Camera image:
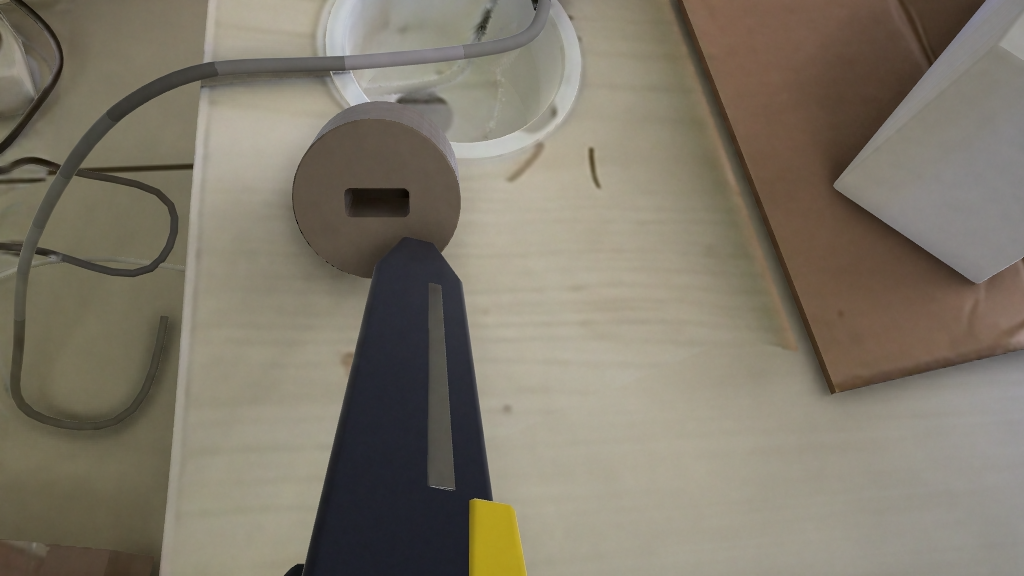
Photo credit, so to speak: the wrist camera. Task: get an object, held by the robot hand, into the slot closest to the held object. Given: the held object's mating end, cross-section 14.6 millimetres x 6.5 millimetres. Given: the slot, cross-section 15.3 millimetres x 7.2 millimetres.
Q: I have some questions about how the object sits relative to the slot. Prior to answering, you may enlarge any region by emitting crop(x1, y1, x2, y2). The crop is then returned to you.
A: crop(270, 180, 480, 390)
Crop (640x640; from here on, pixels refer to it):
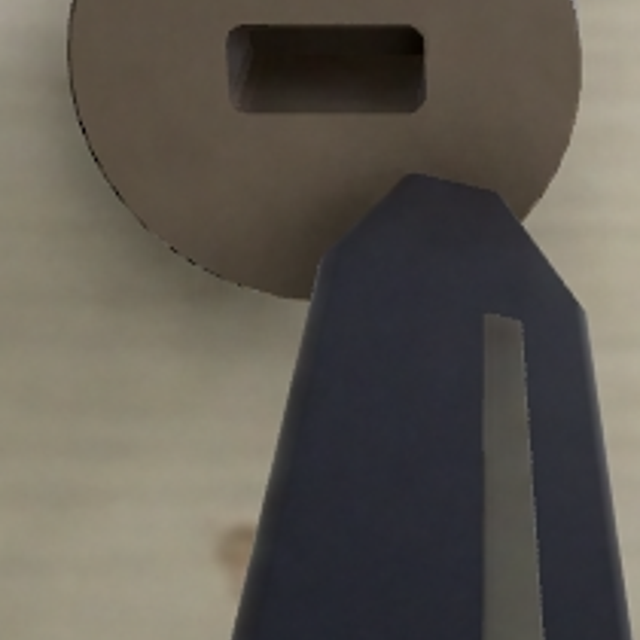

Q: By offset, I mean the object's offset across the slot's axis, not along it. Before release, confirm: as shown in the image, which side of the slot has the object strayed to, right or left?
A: Right

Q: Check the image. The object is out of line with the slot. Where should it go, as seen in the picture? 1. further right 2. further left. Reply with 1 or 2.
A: 2

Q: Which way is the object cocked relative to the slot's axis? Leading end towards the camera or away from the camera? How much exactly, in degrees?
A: towards, 1°

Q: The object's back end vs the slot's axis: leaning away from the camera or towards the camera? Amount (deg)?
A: away, 1°

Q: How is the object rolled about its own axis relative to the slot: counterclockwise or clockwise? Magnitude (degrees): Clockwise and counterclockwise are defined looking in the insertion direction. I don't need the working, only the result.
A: clockwise, 15°

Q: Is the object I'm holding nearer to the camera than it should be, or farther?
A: It's farther than it should be.

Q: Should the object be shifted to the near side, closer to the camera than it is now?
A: Yes
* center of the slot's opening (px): [326, 69]
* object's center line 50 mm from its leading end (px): [437, 492]
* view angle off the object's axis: 21°
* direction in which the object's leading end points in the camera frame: [-0.09, -0.40, 0.91]
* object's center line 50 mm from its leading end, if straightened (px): [432, 478]
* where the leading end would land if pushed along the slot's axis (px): [452, 177]
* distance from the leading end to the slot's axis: 13.1 mm
